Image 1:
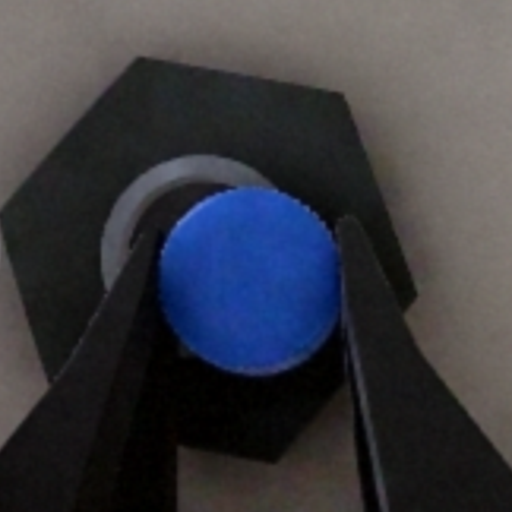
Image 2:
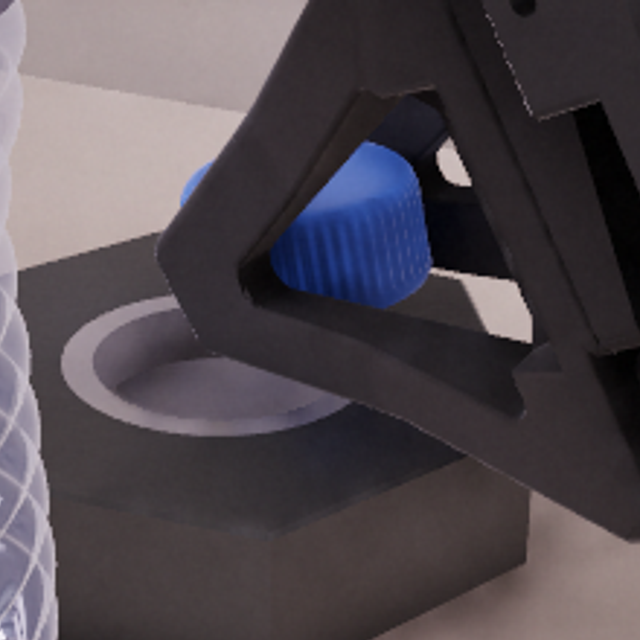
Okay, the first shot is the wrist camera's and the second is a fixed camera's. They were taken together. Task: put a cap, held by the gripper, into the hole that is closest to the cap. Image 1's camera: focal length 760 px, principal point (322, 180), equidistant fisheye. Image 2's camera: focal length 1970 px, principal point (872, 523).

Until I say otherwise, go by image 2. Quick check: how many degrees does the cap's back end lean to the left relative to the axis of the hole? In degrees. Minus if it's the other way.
8.0

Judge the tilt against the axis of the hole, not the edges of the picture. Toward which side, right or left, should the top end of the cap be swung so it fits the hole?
right

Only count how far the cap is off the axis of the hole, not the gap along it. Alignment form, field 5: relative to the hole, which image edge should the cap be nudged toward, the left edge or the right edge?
Left edge

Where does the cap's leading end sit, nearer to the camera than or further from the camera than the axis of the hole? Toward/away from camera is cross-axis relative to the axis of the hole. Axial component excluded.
Further

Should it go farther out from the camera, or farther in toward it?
Farther in toward the camera, 3.9 mm.

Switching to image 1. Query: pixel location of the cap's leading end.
(255, 287)

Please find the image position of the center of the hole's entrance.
(200, 255)

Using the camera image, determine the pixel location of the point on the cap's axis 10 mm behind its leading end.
(249, 278)

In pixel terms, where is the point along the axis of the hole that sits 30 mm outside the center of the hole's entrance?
(179, 242)

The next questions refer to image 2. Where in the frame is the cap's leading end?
(313, 274)

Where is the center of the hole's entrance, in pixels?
(220, 360)

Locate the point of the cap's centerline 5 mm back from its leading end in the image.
(308, 238)

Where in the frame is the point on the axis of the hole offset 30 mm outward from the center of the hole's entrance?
(214, 137)

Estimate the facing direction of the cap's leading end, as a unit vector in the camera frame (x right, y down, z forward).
[-0.01, 0.84, 0.54]

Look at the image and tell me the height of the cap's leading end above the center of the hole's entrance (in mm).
10.5

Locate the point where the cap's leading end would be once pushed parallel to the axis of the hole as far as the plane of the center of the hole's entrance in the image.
(313, 346)

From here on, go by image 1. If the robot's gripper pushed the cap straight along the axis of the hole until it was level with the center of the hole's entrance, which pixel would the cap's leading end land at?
(257, 288)
